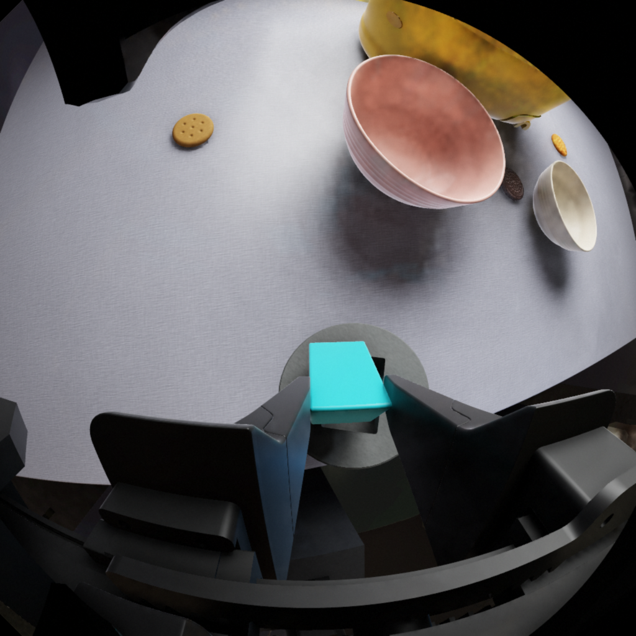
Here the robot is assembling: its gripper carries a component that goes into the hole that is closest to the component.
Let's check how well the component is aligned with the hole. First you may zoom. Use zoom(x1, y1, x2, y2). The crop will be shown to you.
zoom(270, 330, 420, 480)
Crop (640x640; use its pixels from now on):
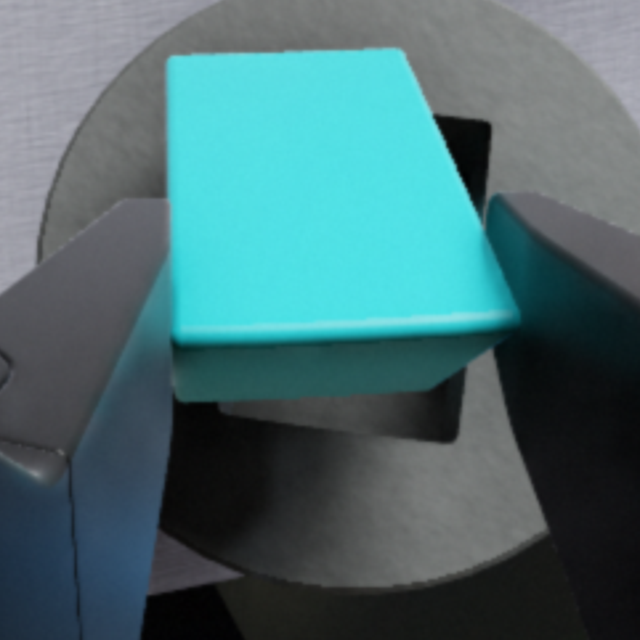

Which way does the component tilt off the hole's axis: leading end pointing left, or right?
left

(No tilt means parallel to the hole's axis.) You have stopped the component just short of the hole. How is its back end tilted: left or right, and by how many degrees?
Right, 5°

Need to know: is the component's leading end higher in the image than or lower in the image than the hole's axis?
higher

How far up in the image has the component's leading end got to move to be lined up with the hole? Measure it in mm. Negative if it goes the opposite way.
-2.0

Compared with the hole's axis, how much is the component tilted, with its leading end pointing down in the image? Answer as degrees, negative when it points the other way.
1

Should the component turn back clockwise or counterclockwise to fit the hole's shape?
clockwise

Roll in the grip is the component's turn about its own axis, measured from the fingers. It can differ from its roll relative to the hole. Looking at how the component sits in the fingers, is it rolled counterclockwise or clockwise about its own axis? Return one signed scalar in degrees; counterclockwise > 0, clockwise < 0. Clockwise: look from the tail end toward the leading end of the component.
1

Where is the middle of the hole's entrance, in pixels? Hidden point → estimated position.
(361, 264)

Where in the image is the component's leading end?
(295, 221)

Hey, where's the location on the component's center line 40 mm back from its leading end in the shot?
(331, 96)

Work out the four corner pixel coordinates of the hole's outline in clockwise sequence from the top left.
(270, 94), (492, 121), (456, 445), (217, 413)

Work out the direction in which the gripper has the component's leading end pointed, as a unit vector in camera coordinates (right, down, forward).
[-0.01, 0.46, 0.89]

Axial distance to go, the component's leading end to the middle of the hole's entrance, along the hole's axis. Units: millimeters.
Can't tell exactly when looking along the axis: probably 5 to 22 mm. A look from the side would help.

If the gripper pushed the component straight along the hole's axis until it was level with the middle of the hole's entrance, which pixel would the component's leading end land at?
(296, 251)

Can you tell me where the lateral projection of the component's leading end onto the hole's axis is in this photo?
(366, 236)

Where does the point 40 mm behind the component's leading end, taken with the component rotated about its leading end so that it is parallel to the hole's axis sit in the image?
(291, 101)
